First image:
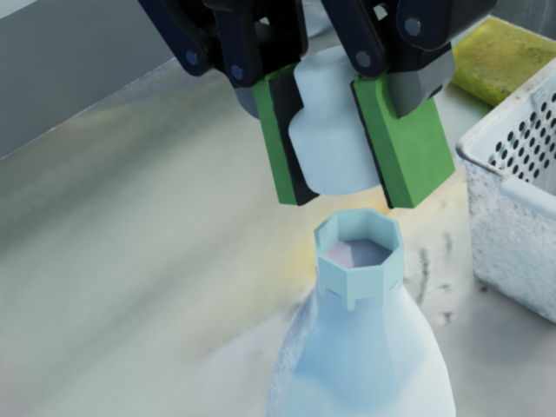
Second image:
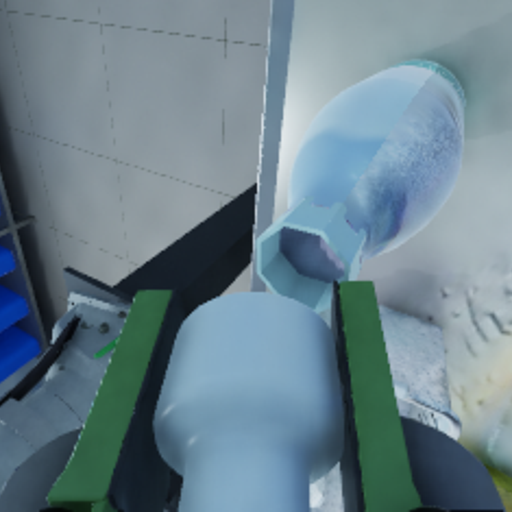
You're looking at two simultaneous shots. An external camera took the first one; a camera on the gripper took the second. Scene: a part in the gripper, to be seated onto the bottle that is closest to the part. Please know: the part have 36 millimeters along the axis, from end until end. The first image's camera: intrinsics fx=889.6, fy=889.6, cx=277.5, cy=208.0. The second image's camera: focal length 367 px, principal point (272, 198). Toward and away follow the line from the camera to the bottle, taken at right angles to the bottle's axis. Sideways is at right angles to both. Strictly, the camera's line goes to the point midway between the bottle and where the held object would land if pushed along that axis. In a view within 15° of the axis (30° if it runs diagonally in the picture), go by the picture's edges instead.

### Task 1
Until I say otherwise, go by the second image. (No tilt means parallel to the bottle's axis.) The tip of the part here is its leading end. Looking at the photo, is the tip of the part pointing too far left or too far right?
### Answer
It's pointing too far left.
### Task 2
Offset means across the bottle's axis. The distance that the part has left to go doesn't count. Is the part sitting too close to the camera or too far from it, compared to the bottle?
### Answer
Too far
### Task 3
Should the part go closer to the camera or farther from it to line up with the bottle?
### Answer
Closer
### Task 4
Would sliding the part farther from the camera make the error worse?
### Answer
Yes
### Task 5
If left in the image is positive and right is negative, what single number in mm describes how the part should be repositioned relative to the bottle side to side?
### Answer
+2.1 mm
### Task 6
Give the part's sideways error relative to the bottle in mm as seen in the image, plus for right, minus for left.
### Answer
+2.1 mm
